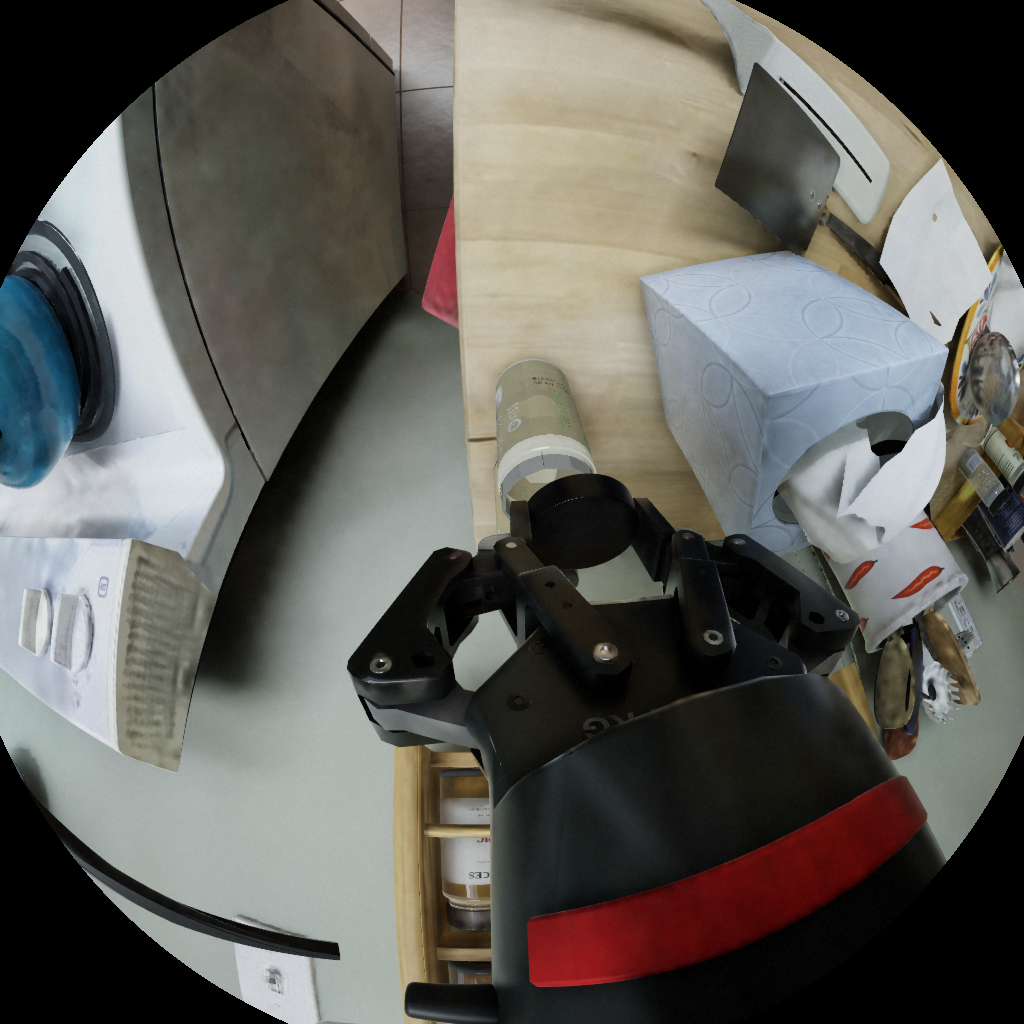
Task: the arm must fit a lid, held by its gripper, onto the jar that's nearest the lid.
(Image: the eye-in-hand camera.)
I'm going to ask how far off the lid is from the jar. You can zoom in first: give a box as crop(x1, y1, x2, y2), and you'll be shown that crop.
crop(420, 380, 700, 660)
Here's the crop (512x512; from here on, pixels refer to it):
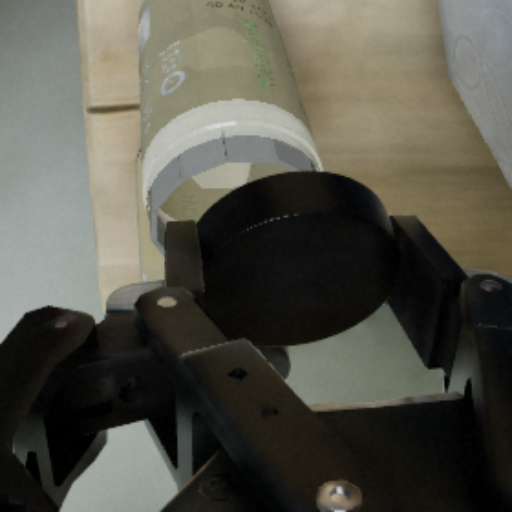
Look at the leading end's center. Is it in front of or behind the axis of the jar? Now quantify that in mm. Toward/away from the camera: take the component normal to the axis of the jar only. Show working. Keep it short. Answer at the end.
Leading end at (289, 246), jar at (239, 224)
Gap along the axis ≈ 5.8 mm
Pushed straight on, it lands at (285, 229)
Its miss has a component of 13.6 px away from the viewer
Scale that way ≈ 2.69 px/mm
Offset = 13.6 / 2.69 = 5.1 mm
Answer: 5.1 mm behind
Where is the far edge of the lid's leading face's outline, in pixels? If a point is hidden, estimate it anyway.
(298, 306)
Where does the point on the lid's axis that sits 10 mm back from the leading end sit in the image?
(296, 277)
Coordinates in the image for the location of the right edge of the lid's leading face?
(389, 226)
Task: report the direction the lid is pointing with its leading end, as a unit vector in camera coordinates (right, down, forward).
[-0.06, -0.73, 0.68]
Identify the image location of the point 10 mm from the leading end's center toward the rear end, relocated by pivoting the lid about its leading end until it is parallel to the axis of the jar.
(296, 278)
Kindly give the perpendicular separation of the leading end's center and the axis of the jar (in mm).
12.2
